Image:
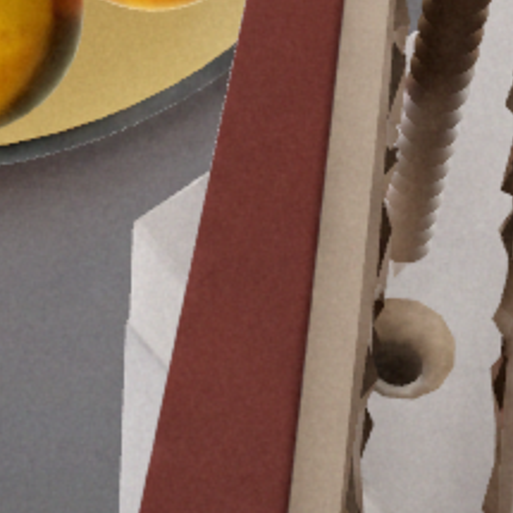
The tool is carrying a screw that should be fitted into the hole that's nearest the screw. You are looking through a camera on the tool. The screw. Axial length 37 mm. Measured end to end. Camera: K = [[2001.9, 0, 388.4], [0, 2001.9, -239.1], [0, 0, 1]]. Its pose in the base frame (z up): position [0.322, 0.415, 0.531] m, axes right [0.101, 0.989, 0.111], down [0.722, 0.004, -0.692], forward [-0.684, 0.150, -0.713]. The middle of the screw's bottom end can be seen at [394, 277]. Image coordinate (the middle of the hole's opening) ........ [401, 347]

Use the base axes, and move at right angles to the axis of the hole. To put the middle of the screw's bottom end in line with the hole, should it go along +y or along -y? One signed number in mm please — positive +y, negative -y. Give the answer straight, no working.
2.5
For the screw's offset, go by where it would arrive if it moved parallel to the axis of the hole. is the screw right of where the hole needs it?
no
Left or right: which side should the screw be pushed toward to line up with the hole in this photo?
right
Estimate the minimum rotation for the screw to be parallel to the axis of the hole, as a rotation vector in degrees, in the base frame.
[0, 0, 0]
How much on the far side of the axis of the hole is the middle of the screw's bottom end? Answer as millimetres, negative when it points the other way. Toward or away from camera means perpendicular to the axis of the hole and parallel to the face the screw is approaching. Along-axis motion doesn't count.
-3.5
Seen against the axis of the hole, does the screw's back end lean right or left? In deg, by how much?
0.1° right
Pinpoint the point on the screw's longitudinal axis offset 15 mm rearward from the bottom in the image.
[424, 146]
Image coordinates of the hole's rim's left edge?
[355, 336]
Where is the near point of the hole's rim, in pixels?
[391, 390]
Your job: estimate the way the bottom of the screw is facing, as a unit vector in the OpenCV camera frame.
[-0.11, 0.69, 0.72]
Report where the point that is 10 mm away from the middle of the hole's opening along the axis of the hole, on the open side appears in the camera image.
[418, 274]
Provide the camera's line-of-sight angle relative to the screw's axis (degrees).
30.1
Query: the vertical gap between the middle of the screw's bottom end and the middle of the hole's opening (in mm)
14.8
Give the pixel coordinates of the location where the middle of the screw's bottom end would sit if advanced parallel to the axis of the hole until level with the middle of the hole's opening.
[370, 387]
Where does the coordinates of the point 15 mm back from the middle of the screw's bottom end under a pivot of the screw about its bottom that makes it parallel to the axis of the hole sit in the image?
[423, 145]
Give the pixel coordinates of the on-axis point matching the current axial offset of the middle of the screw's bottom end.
[427, 236]
